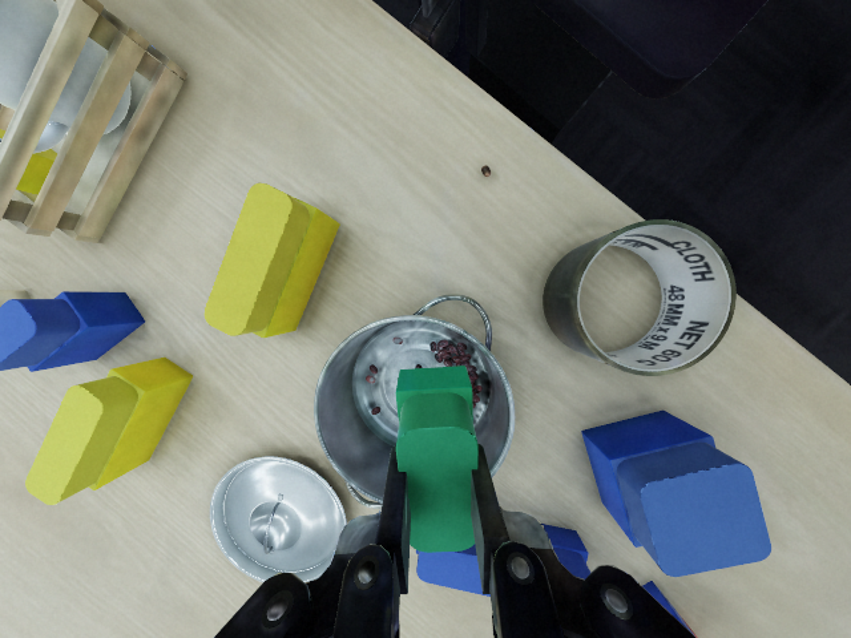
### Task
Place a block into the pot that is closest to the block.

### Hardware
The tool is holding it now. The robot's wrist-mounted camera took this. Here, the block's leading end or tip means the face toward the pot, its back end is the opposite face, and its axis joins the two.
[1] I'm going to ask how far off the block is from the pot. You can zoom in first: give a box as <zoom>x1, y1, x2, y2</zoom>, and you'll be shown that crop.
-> <zoom>160, 150, 620, 610</zoom>
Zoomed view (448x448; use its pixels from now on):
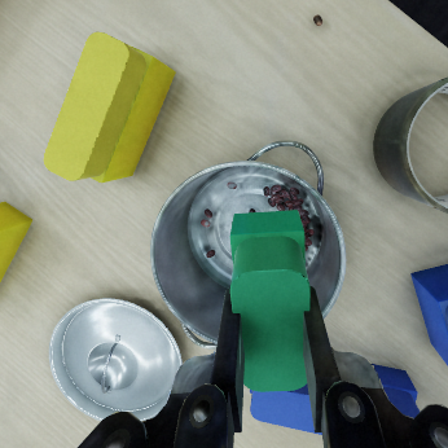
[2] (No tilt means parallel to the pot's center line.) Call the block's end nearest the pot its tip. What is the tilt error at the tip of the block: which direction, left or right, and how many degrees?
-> Left, 7°
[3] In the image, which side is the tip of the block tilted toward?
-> Left
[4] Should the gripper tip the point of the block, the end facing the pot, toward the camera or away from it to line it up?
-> Away from it
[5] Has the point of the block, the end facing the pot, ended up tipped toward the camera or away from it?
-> Toward the camera
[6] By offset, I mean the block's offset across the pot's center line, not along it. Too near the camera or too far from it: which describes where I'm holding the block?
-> Too near the camera.
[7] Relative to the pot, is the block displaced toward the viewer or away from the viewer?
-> Toward the viewer
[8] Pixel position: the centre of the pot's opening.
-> [245, 259]
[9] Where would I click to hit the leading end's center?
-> [269, 266]
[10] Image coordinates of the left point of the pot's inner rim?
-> [154, 239]
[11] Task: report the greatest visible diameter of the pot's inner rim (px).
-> 191 px
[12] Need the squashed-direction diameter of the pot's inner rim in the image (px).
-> 179 px
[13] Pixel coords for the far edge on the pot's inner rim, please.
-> [228, 345]
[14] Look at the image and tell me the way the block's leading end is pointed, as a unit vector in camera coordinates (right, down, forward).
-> [0.00, -0.31, 0.95]
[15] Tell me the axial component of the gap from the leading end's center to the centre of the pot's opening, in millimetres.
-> 23.4 mm
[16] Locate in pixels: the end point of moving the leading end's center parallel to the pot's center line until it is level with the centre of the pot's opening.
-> [270, 247]
